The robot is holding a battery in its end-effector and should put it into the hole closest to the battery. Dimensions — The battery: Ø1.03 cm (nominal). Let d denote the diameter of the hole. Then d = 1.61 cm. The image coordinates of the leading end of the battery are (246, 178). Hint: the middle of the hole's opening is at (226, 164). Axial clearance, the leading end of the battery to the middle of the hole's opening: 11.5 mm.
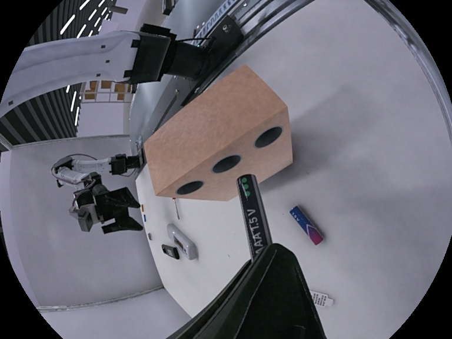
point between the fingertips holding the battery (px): (289, 271)
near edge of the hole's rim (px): (223, 158)
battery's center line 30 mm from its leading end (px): (259, 238)
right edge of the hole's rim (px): (240, 157)
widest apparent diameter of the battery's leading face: 21 px
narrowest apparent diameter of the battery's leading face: 10 px
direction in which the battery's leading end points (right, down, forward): [-0.14, -0.82, 0.55]
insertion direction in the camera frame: [-0.41, -0.83, 0.37]
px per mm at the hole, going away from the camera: 0.8
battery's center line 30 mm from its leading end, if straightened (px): (274, 233)
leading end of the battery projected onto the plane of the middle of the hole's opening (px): (235, 159)
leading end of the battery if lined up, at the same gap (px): (236, 183)
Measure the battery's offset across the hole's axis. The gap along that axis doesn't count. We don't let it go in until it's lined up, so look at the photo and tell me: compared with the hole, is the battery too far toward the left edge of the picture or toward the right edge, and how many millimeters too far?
Toward the right edge, 5.3 mm
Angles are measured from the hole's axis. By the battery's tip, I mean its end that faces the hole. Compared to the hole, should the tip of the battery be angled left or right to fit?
Left.
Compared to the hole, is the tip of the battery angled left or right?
Right.
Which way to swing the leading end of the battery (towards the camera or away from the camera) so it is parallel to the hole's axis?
towards
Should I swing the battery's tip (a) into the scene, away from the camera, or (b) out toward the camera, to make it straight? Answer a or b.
b
